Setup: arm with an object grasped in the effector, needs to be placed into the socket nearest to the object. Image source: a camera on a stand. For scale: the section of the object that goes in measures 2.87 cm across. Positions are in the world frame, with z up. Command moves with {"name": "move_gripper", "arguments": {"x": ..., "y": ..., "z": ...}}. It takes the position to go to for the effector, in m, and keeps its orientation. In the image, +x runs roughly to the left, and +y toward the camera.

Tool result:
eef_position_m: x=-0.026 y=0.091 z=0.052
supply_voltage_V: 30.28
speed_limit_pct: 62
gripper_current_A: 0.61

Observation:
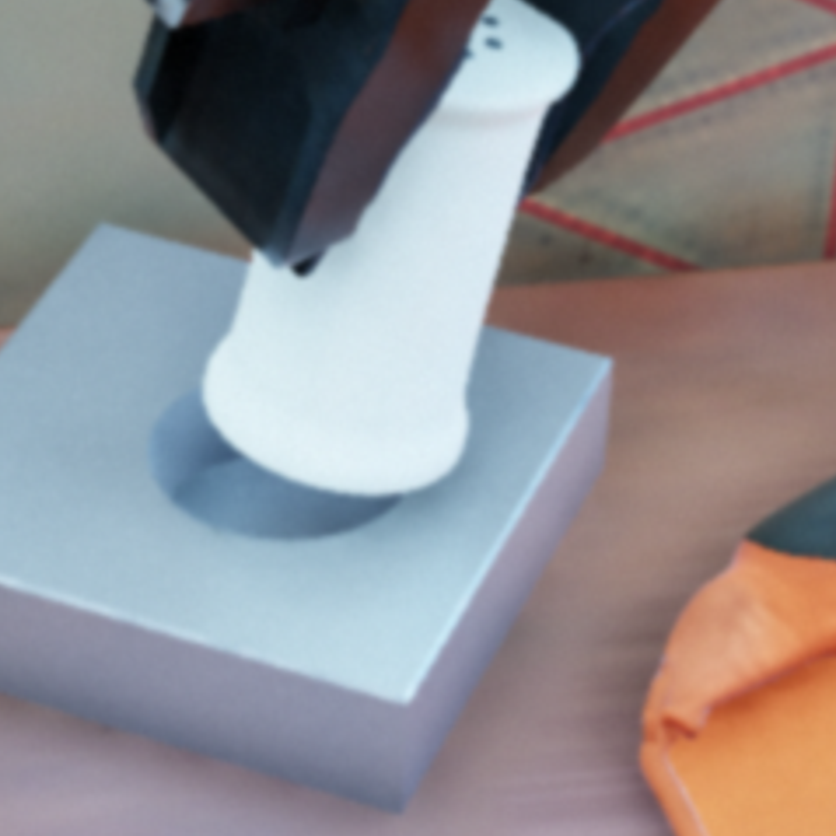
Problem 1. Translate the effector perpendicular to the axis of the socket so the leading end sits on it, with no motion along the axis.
{"name": "move_gripper", "arguments": {"x": -0.022, "y": 0.087, "z": 0.052}}
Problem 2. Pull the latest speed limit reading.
62%
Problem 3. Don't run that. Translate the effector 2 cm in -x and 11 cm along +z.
{"name": "move_gripper", "arguments": {"x": -0.046, "y": 0.091, "z": 0.162}}
